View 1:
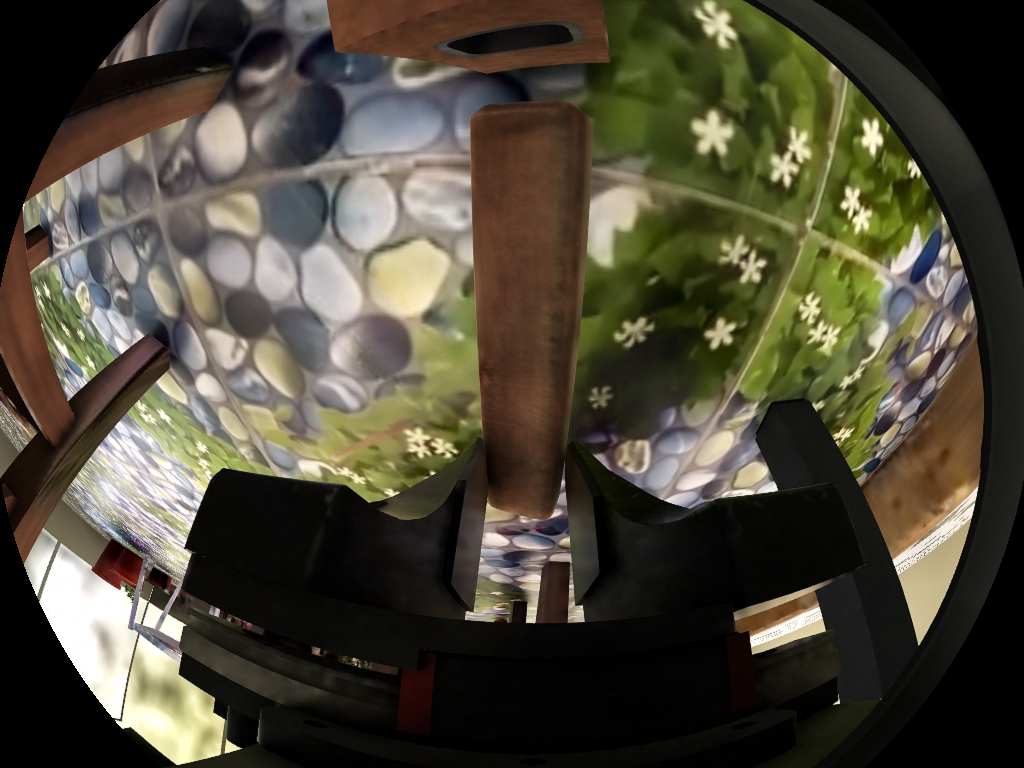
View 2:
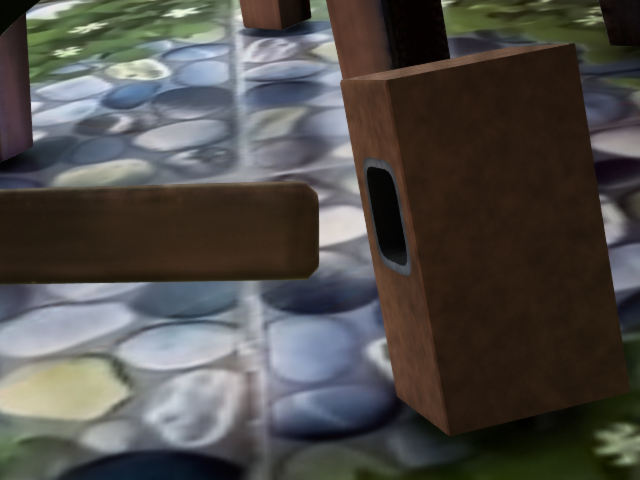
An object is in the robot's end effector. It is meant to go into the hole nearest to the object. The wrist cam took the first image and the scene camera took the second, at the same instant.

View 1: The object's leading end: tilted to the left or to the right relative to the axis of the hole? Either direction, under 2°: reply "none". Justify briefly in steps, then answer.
Leading end at [534, 109]
50 mm back along its center line: [531, 280]
If it were straight, that would be at [550, 270]
The difference has a component of 19.3 px to the left
At about 3.29 px/mm, that's 19.3 / 3.29 = 5.9 mm
Its rear end leans asin(5.9 / 50) = 7° that way, so its leading end points to the right
=> right
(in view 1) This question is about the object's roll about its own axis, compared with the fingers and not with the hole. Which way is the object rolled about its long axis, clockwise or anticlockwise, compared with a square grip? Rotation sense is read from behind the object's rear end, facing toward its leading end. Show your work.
Across its leading end, its midline runs from [487, 111] to [584, 109]
Square in the fingers, that would run from [483, 109] to [584, 112]
So it's rolled about 17° anticlockwise
=> anticlockwise
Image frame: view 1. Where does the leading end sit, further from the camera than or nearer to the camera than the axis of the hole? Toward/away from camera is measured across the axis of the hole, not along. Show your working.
View 1: leading end at [534, 109], hole at [512, 40]
View 2: leading end at [313, 229], hole at [386, 215]
Let g be the gap along the axis, d the offset away from view 1's camera, and s the offset to the right in view 1
s ≈ 3.2 mm
In view 1 it looks 20.5 mm out along the axis: 0.97 g + 0.23 d = 20.5
In view 2 it looks -0.4 mm across the axis (down is positive): 0.94 d + 0.35 s = -0.4
Solving: g = 21.5 mm, d = -1.6 mm
=> nearer
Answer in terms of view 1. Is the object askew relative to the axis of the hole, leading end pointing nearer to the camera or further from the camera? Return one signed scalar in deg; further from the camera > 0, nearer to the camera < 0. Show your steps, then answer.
If it were straight, the object would be seen about 88° from end-on
It's seen about 79° from end-on
Its rear end leans 88 - 79 = 9° nearer to the camera, so its leading end points further from the camera
=> 9
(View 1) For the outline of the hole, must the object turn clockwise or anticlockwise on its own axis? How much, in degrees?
3° clockwise
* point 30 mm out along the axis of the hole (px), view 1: [526, 139]
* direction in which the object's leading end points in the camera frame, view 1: [0.01, -0.84, -0.54]
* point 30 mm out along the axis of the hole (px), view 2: [280, 238]
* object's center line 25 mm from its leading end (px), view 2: [220, 230]
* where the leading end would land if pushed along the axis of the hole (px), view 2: [389, 213]
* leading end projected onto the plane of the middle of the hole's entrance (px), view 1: [524, 37]
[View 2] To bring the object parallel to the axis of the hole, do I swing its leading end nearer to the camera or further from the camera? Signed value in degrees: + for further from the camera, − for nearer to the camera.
3
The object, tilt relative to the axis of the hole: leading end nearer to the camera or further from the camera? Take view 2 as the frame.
nearer
